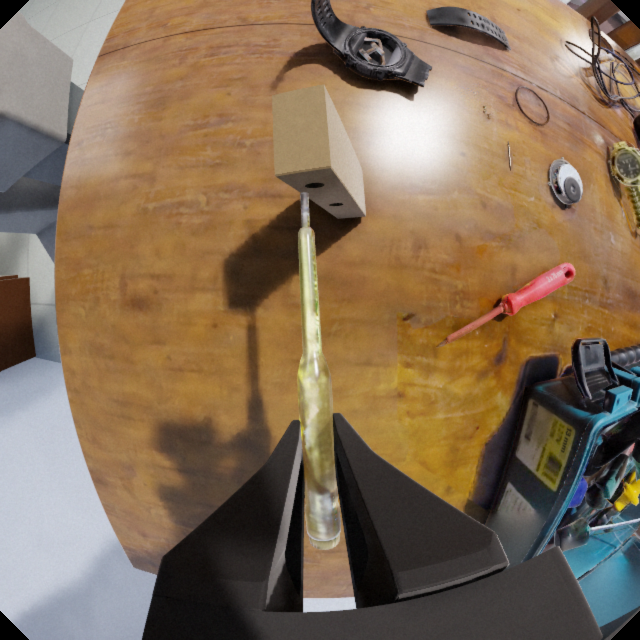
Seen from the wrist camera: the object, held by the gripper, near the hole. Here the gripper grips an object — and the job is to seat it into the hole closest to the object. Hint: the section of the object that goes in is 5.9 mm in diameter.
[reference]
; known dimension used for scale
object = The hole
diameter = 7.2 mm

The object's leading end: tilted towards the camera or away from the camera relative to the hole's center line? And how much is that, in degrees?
Away, 9°
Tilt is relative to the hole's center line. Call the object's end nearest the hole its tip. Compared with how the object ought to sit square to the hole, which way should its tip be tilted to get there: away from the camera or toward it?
Toward it
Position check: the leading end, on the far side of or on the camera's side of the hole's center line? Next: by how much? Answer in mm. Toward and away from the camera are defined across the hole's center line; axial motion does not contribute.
Far side, 1.5 mm
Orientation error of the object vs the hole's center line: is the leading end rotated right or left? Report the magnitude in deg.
Right, 1°
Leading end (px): x=304, y=192
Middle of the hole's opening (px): x=314, y=185
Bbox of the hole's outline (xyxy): [304, 182, 324, 188]
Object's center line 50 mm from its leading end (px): x=311, y=329
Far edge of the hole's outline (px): x=314, y=188
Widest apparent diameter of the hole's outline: 20 px
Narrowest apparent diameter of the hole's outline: 5 px
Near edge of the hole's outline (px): x=314, y=182
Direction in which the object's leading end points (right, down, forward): [-0.05, -1.00, -0.03]
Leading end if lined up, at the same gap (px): x=315, y=191
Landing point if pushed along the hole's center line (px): x=303, y=187
